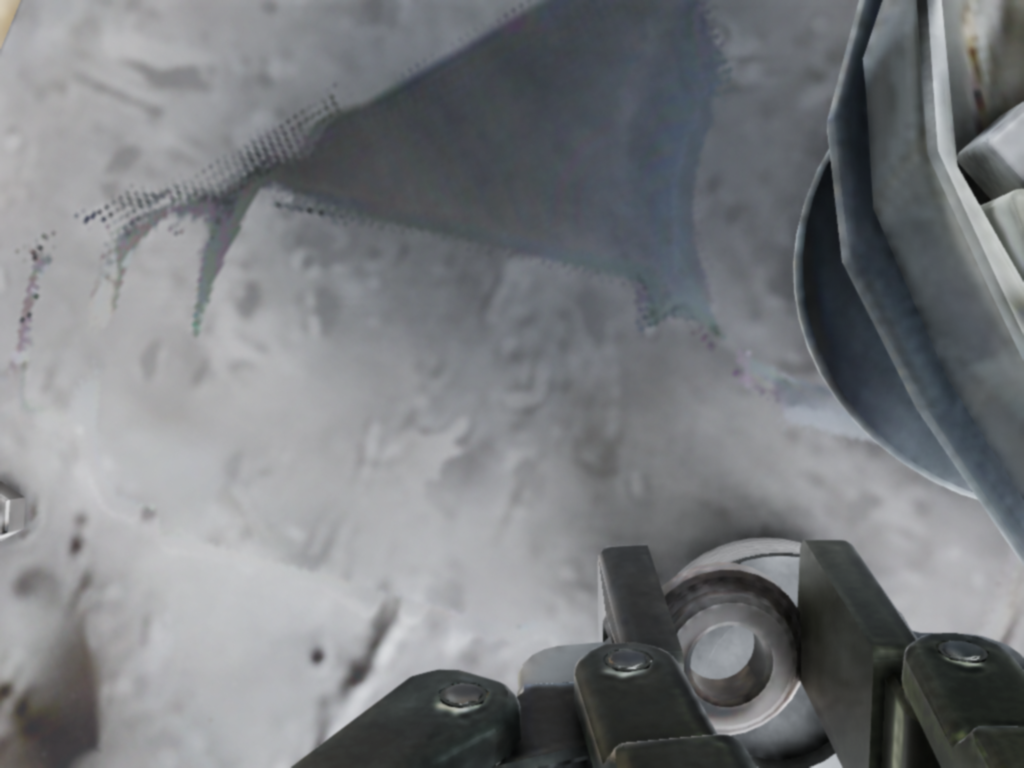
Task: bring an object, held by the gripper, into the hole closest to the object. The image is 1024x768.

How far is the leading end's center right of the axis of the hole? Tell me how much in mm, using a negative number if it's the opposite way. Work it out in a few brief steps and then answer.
Leading end at (717, 642), hole at (783, 689)
Gap along the axis ≈ 9.1 mm
Pushed straight in, it lands at (712, 630)
Its miss has a component of 71.1 px left
Scale that way ≈ 6.34 px/mm
Offset = 71.1 / 6.34 = 11.2 mm
Answer: -11.2
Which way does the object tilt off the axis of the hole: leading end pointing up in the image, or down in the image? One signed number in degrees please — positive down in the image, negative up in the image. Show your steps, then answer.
Leading end at (717, 642)
10 mm back along its center line: (729, 663)
If it were straight, that would be at (723, 657)
The difference has a component of 6.8 px down in the image
At about 6.97 px/mm, that's 6.8 / 6.97 = 1.0 mm
Its tail end leans asin(1.0 / 10) = 6° that way, so its leading end points up in the image
Answer: -6
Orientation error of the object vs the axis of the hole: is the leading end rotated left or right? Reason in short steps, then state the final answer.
Leading end at (717, 642)
10 mm back along its center line: (729, 663)
If it were straight, that would be at (723, 657)
The difference has a component of 6.5 px right
At about 7.04 px/mm, that's 6.5 / 7.04 = 0.9 mm
Its tail end leans asin(0.9 / 10) = 5° that way, so its leading end points left
Answer: left
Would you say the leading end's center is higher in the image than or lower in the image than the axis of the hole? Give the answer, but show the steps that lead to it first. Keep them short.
Leading end at (717, 642), hole at (783, 689)
Gap along the axis ≈ 9.1 mm
Pushed straight in, it lands at (712, 630)
Its miss has a component of 58.3 px up in the image
Scale that way ≈ 6.26 px/mm
Offset = 58.3 / 6.26 = 9.3 mm
Answer: higher
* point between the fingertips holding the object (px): (721, 603)
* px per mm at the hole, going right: 6.4
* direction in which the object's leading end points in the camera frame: [0.00, -0.08, 1.00]
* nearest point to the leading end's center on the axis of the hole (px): (792, 705)
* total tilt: 8°
